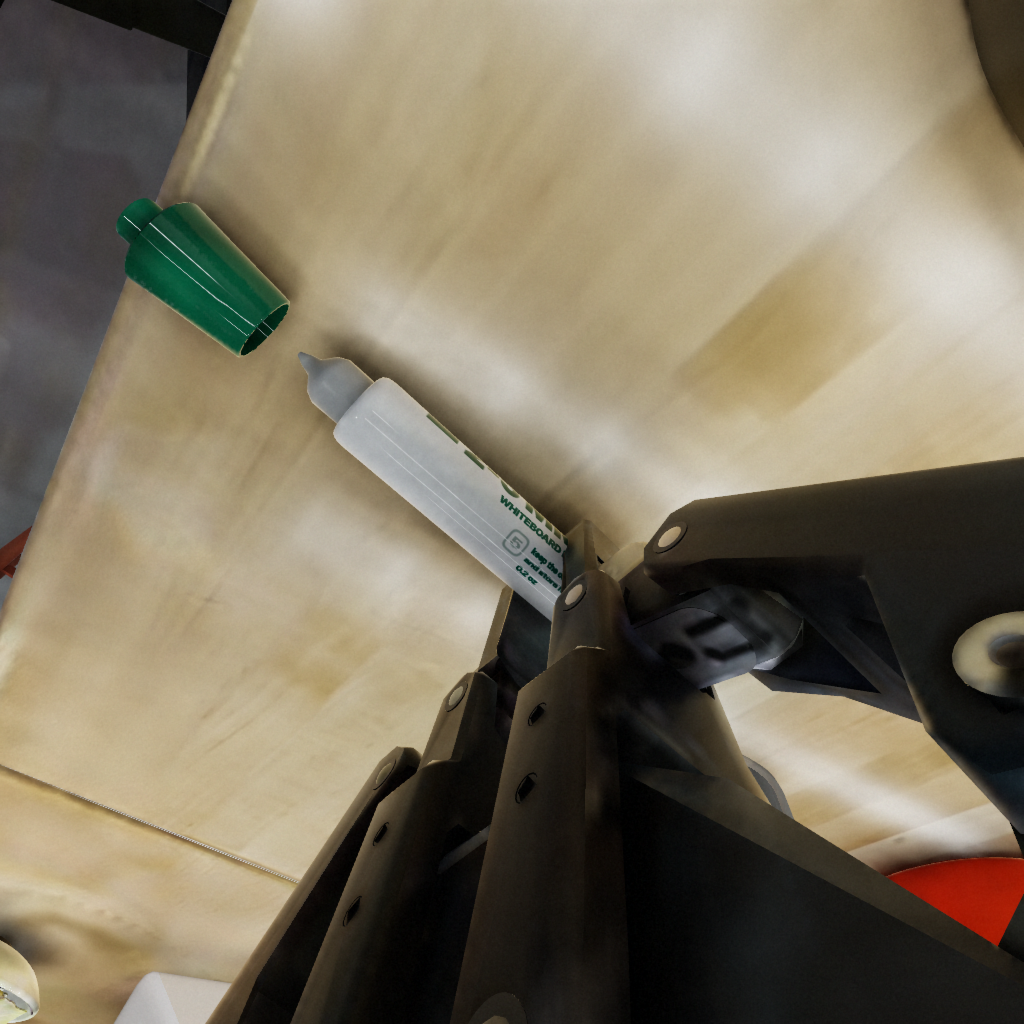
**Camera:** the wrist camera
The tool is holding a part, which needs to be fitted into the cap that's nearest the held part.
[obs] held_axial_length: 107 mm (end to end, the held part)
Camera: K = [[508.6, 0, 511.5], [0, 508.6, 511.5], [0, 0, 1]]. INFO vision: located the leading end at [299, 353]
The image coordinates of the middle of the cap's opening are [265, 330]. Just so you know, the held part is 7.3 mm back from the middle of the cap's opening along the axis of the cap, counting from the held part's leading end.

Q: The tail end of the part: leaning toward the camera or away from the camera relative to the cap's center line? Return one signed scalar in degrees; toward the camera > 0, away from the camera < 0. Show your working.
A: Leading end at [299, 353]
50 mm back along its center line: [480, 511]
If it were straight, that would be at [475, 507]
The difference has a component of 7.2 px toward the camera
At about 1.29 px/mm, that's 7.2 / 1.29 = 5.6 mm
Its tail end leans asin(5.6 / 50) = 6° that way, so its leading end points away from the camera
=> 6
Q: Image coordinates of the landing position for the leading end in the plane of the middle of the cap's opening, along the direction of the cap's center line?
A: [268, 326]
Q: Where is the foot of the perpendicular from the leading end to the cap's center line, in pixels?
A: [296, 357]
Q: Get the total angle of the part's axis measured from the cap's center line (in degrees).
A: 6°
